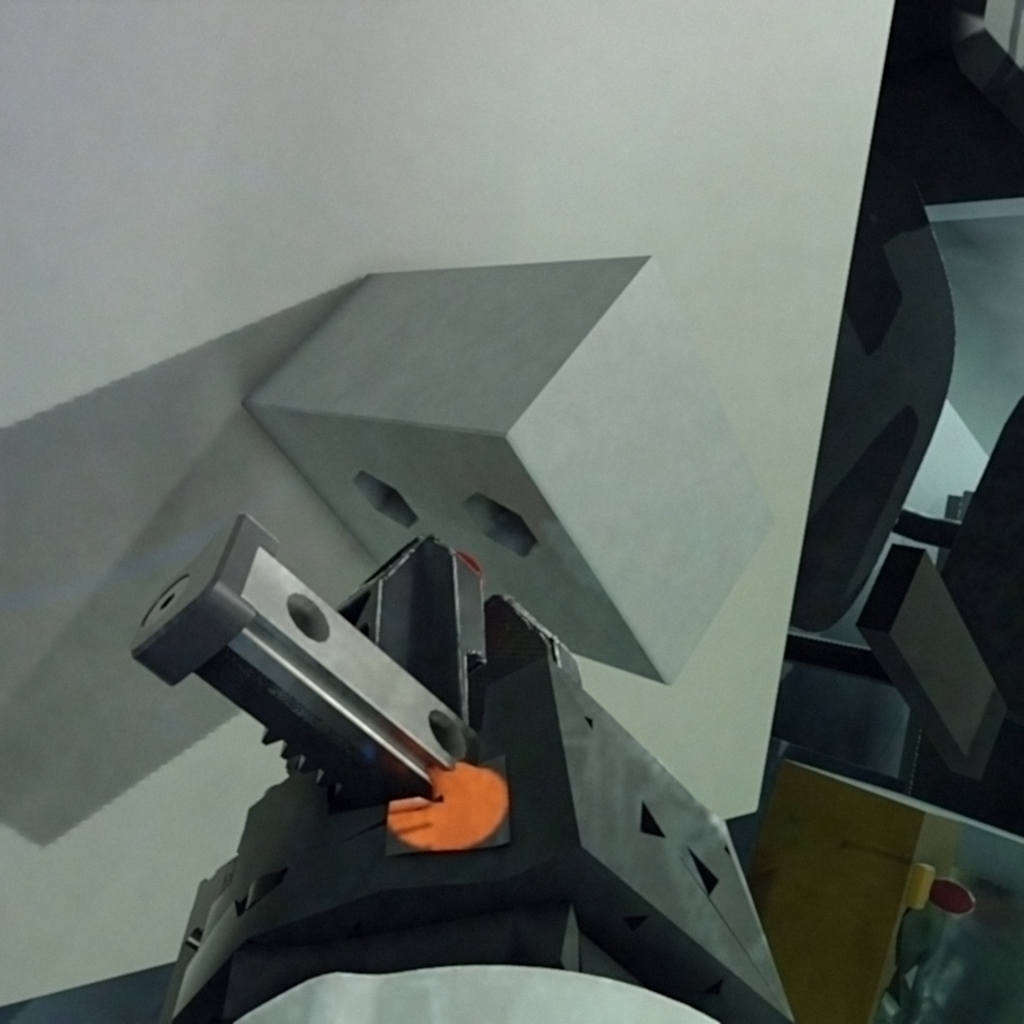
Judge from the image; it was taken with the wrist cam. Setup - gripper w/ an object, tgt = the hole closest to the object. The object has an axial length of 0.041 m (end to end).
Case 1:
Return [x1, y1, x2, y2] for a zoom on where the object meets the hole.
[420, 440, 590, 610]
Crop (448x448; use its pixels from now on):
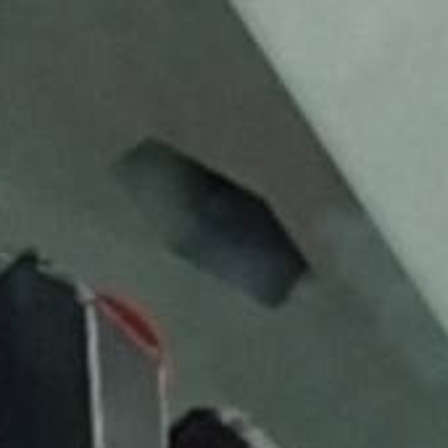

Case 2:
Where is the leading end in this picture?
(134, 309)

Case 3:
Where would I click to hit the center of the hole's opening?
(214, 225)

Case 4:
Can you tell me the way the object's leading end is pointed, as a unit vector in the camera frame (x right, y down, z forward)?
[0.61, -0.75, 0.25]

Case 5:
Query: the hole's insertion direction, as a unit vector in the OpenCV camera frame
[0.56, -0.72, 0.40]

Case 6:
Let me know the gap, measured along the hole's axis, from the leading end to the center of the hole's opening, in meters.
0.0075 m

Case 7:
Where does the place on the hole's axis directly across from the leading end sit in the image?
(155, 301)

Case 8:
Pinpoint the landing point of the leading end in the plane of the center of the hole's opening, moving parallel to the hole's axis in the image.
(193, 234)

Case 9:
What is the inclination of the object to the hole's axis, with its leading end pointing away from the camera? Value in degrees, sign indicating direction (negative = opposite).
-9

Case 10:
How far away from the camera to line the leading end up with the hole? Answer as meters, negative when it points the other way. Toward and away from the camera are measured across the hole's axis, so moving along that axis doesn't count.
-0.0040

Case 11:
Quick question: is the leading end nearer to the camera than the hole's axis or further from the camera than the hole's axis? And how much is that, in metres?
further, 0.0040 m

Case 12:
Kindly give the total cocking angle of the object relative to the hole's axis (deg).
9 deg

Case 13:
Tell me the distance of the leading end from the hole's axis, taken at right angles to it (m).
0.0041 m
